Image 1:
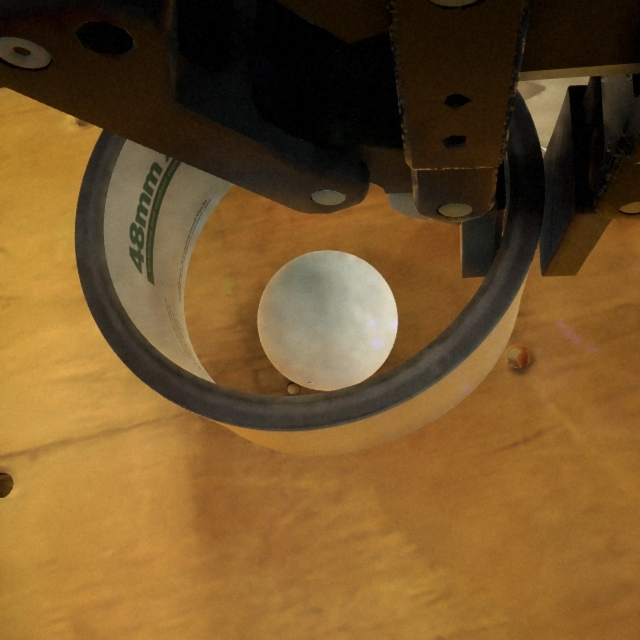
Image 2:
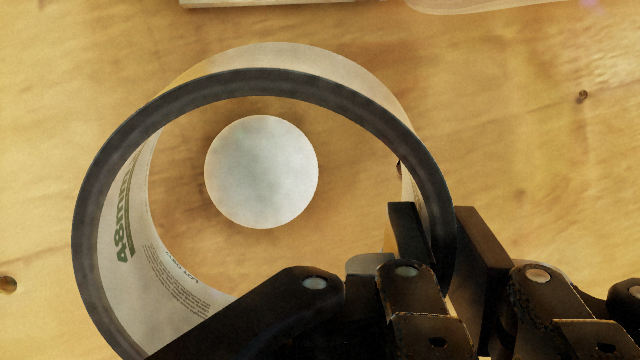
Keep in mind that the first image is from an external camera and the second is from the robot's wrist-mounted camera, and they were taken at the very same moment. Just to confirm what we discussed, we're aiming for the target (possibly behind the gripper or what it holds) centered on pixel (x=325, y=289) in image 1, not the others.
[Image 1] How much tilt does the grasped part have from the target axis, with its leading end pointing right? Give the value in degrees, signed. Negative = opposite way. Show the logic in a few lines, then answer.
Leading end at [332, 273]
30 mm back along its center line: [310, 227]
If it were straight, that would be at [330, 208]
The difference has a component of 20.5 px left
At about 4.66 px/mm, that's 20.5 / 4.66 = 4.4 mm
Its tail end leans asin(4.4 / 30) = 8° that way, so its leading end points right
Final answer: +8
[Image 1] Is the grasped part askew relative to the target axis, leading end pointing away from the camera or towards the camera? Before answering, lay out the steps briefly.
If it were straight, the grasped part would be seen about 28° from end-on
It's seen about 21° from end-on
Its tail end leans 28 - 21 = 7° towards the camera, so its leading end points away from the camera
Final answer: away
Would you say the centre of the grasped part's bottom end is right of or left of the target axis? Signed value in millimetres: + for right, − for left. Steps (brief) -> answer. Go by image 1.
Leading end at [332, 273], target at [325, 289]
Gap along the axis ≈ 9.9 mm
Pushed straight on, it lands at [333, 291]
Its miss has a component of 7.5 px right
Scale that way ≈ 3.81 px/mm
Offset = 7.5 / 3.81 = 2.0 mm
Final answer: +2.0
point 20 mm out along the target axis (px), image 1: [323, 252]
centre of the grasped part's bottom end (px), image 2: [273, 188]
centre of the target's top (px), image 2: [264, 181]
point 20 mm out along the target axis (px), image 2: [268, 193]
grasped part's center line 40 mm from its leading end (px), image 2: [262, 240]
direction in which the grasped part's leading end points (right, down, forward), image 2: [0.00, -0.31, 0.95]
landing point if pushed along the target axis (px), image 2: [271, 182]
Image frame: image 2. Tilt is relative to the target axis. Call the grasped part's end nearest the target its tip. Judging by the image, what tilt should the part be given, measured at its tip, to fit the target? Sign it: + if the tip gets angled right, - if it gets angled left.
-8°
